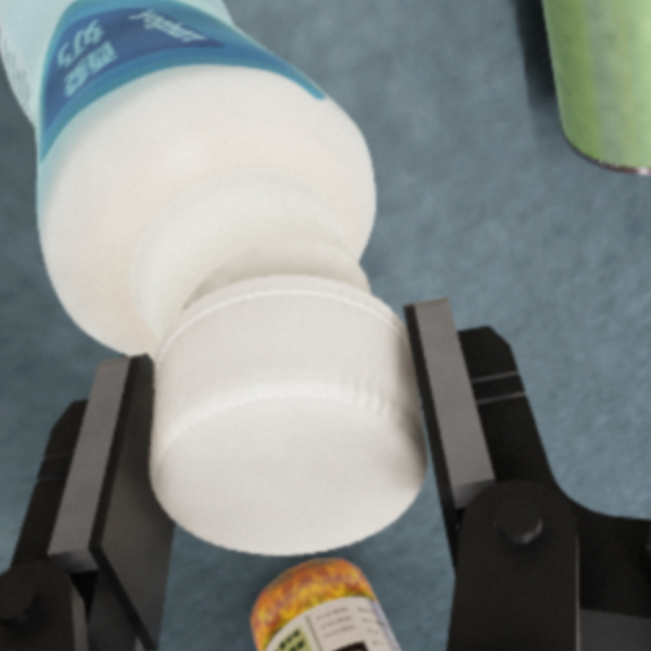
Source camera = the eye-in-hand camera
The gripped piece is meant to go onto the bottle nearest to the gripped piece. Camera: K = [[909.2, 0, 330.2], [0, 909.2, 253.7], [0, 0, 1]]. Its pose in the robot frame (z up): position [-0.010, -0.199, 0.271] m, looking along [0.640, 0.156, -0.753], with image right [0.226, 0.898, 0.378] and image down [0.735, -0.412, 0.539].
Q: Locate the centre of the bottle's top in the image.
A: (275, 329)
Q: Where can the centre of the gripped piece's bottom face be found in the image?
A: (286, 369)
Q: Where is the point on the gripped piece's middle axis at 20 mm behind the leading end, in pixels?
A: (290, 478)
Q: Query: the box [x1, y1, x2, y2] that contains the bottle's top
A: [171, 240, 371, 410]
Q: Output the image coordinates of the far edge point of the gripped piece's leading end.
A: (326, 442)
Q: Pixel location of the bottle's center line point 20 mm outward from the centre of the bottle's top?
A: (320, 410)
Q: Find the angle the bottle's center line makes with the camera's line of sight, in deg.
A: 43°
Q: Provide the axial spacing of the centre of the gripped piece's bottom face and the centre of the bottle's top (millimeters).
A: 10 mm
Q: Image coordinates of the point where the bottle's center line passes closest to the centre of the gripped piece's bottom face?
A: (296, 367)
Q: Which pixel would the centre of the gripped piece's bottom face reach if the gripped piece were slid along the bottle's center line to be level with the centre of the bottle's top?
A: (265, 330)
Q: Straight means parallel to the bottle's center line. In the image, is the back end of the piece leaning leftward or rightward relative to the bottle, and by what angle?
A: Leftward, 19°
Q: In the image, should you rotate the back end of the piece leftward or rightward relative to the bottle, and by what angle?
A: Rightward, 19°
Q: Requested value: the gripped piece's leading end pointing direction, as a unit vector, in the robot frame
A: [-0.02, 0.33, -0.94]
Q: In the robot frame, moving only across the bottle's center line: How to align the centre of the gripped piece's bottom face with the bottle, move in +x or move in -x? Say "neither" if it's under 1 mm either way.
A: neither
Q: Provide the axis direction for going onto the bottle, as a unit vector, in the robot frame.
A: [0.00, 0.00, -1.00]
